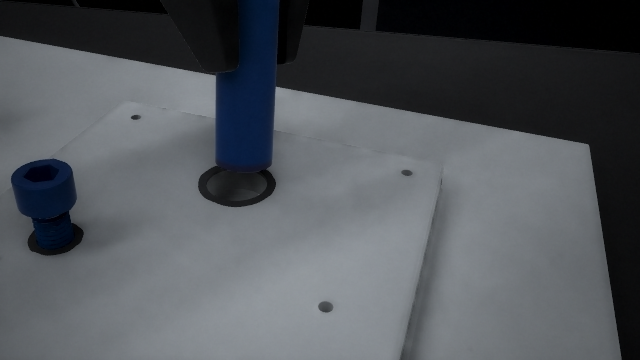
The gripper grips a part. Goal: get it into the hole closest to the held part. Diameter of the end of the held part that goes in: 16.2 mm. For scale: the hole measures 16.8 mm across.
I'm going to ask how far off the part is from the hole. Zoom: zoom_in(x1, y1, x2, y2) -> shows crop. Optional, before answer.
zoom_in(100, 0, 450, 350)
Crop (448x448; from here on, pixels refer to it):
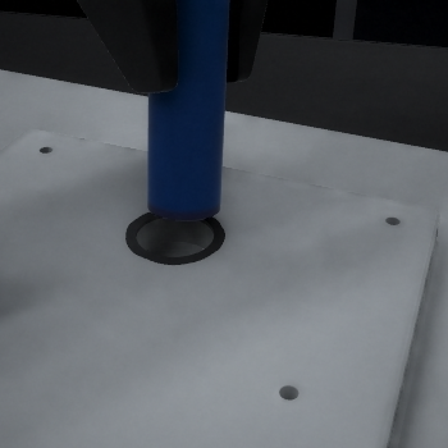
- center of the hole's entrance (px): (175, 234)
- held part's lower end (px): (184, 208)
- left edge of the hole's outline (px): (135, 234)
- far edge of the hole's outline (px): (175, 213)
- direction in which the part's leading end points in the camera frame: [-0.07, 0.92, 0.38]
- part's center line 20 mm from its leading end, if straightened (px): (183, 128)
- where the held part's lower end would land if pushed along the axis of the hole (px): (184, 224)
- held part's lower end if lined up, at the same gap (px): (175, 218)
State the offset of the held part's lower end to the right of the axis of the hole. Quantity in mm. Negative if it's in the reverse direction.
+2
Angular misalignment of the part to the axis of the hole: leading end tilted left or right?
left
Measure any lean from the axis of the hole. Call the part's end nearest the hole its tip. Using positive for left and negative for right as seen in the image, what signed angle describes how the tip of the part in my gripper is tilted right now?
2°
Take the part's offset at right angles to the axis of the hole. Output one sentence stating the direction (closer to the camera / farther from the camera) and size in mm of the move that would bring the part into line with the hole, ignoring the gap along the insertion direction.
Move it 4 mm closer to the camera.
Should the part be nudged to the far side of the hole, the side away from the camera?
No
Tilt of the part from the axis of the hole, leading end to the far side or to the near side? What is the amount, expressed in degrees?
12° to the near side
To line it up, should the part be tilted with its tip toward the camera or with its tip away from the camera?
Tilt it 12° with its tip away from the camera.
